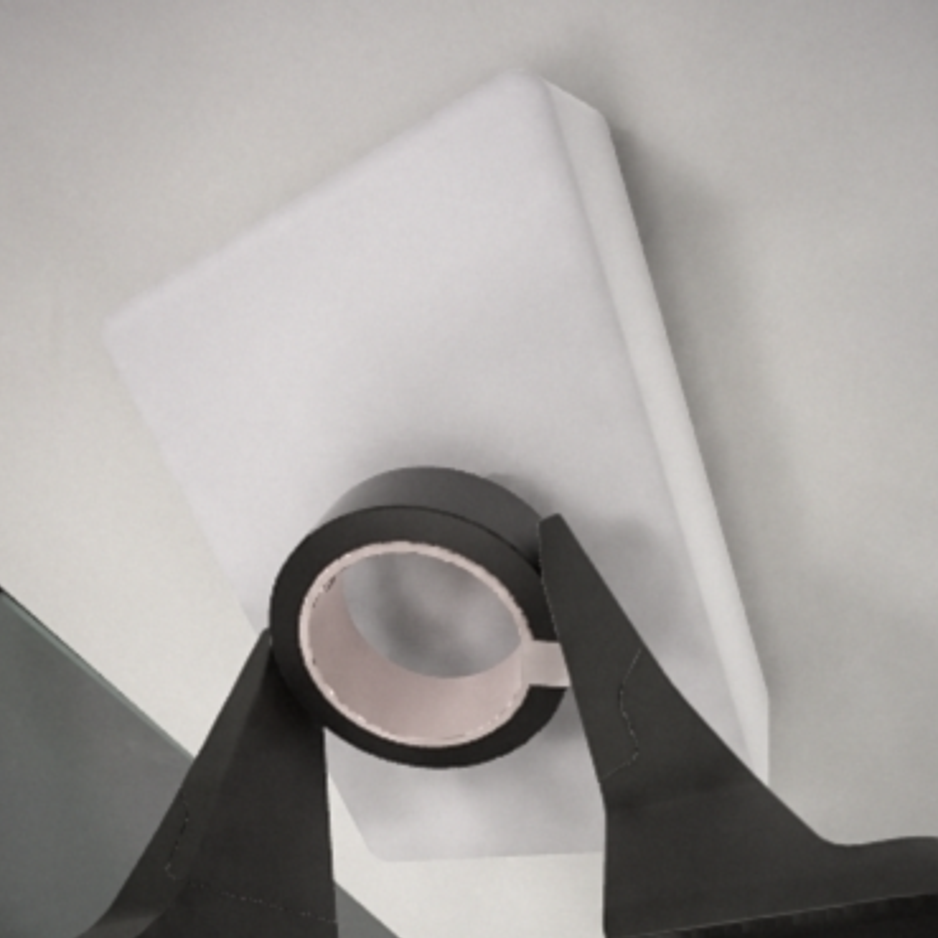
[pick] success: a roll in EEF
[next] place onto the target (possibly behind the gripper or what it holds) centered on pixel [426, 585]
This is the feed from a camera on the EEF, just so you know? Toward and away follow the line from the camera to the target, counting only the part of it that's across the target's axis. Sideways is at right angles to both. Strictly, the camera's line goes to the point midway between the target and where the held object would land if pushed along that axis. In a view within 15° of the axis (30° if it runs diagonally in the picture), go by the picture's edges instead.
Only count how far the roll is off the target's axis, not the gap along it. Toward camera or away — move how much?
6.2 mm away from the camera.
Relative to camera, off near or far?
Near
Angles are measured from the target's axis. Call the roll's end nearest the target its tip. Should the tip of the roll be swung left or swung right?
It should be swung right.
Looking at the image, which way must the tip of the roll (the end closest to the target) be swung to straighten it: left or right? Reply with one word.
right
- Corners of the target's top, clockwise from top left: (89, 325), (526, 59), (767, 848), (373, 866)
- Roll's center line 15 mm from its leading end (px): (420, 637)
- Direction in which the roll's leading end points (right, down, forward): [0.19, -0.49, 0.85]
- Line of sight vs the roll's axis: 31°
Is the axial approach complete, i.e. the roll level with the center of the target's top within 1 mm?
No
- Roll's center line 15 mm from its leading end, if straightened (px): (407, 632)
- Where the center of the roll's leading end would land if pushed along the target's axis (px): (454, 576)
